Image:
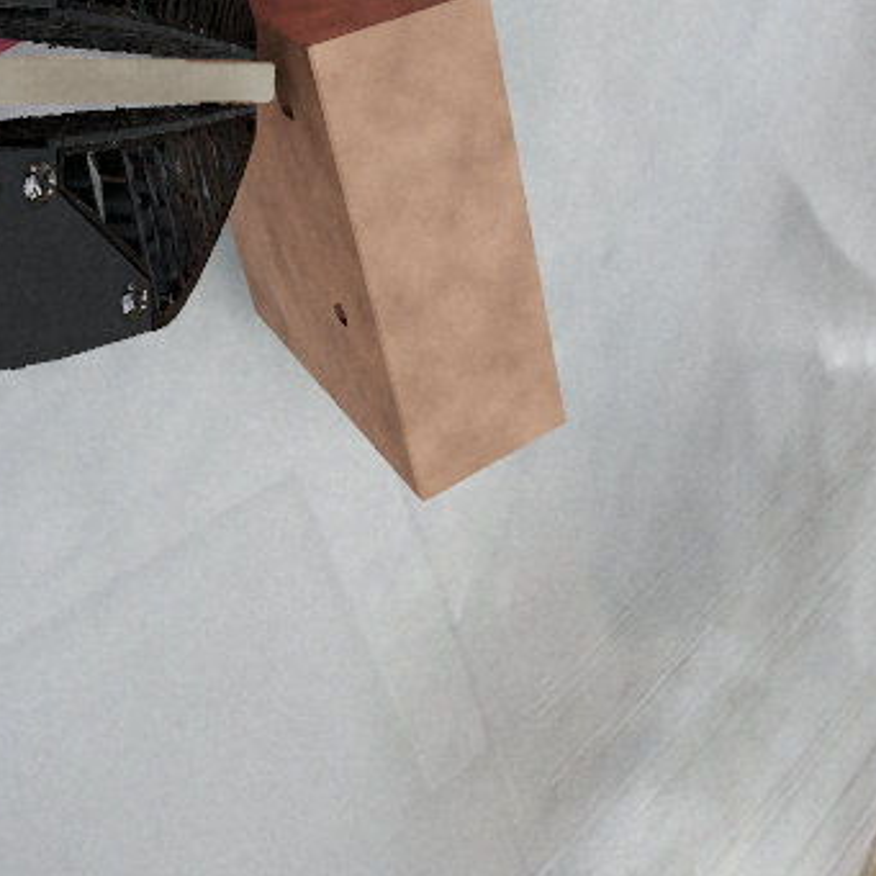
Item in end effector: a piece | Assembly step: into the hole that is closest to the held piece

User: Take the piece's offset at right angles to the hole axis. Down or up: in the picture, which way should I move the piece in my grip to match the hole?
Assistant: down

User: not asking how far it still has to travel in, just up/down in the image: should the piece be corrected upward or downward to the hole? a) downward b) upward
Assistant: a

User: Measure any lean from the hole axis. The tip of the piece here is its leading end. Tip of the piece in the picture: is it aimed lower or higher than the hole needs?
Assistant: lower
